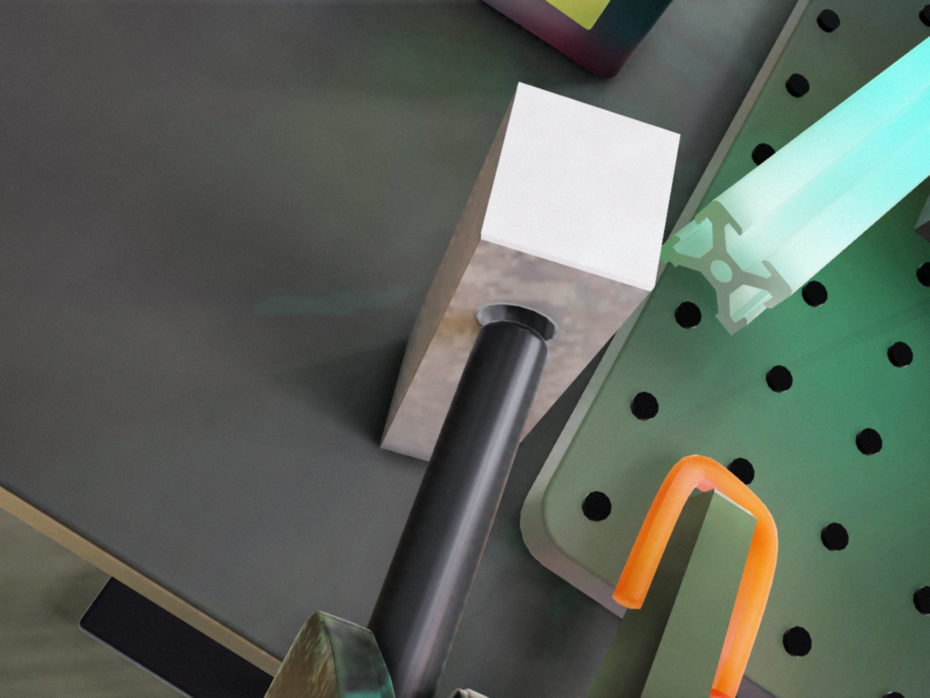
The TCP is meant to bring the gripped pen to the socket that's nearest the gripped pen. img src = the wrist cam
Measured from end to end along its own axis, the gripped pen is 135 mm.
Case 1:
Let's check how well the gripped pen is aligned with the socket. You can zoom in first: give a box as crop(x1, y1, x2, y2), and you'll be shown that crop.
crop(270, 210, 630, 570)
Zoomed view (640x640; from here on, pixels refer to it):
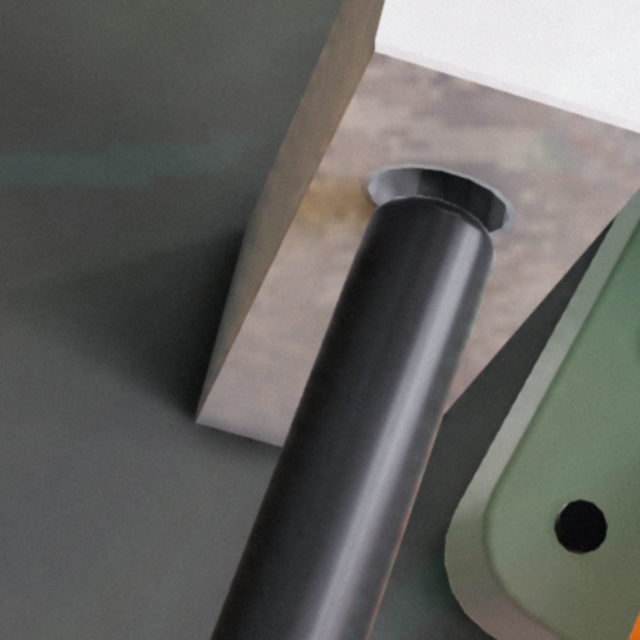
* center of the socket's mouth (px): (438, 202)
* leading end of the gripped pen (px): (437, 224)
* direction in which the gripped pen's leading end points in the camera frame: [0.31, -0.81, 0.50]
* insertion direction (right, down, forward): [0.22, -0.88, 0.41]
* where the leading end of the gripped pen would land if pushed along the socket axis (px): (439, 214)
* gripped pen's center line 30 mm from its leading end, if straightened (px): (360, 565)

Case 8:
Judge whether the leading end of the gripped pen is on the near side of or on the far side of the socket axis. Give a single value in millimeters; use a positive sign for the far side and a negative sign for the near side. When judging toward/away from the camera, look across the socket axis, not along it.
2.2

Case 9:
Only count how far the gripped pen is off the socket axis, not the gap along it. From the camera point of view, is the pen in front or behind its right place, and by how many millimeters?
Behind, 2.2 mm

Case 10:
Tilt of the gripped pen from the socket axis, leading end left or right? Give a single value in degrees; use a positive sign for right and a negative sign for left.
6

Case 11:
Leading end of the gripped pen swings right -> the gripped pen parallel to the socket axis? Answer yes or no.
no

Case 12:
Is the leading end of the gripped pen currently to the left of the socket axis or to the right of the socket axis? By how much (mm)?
right, 0.3 mm

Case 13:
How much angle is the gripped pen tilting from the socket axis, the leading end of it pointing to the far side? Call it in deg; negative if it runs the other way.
6
